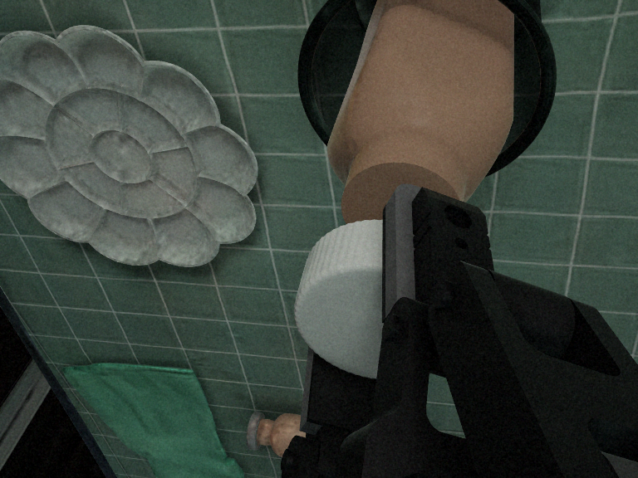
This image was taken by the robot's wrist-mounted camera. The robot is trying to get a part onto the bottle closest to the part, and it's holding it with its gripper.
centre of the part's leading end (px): x=385, y=281
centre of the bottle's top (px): x=400, y=212
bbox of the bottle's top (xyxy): [340, 162, 463, 256]
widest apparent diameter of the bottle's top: 123 px
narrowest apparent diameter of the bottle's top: 93 px
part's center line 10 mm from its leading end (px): x=380, y=310
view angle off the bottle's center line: 40.5 degrees
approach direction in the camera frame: [0.21, -0.67, 0.71]
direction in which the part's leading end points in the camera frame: [0.20, -0.65, 0.73]
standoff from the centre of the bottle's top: 30.0 mm
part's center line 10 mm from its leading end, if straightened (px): x=379, y=311
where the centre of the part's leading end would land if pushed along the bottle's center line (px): x=400, y=206
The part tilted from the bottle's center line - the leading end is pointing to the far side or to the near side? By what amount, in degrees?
1.3 degrees to the far side
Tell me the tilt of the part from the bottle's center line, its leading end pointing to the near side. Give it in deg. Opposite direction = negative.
-1.3
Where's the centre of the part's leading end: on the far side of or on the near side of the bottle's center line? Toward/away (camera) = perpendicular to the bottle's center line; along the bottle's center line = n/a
near side
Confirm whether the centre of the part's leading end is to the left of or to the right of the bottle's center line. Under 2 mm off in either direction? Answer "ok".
ok
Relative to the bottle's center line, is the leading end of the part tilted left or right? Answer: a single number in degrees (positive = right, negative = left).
-0.6
